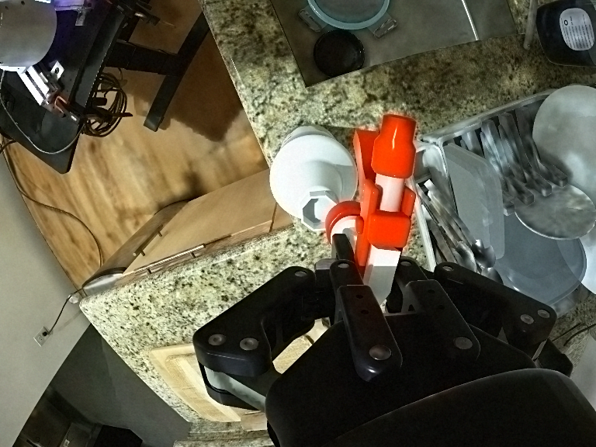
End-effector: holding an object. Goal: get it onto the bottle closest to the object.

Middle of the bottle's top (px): [319, 213]
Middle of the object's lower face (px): [348, 223]
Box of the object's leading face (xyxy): [324, 200, 372, 244]
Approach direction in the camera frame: [0.01, -0.41, 0.91]
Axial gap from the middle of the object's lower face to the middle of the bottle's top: 5.1 mm
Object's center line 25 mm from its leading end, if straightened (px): [354, 240]
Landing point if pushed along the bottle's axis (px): [347, 220]
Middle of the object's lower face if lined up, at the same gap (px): [319, 216]
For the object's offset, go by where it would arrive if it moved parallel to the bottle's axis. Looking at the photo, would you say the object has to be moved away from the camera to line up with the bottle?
No
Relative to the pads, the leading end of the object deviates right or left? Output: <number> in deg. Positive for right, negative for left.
1
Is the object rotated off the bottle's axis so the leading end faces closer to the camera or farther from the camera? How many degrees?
1° closer
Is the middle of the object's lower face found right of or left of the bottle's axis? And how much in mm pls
17.9 mm right
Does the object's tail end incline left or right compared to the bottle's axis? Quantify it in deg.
1° left
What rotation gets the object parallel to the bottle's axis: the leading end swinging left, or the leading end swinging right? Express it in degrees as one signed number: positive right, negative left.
-1
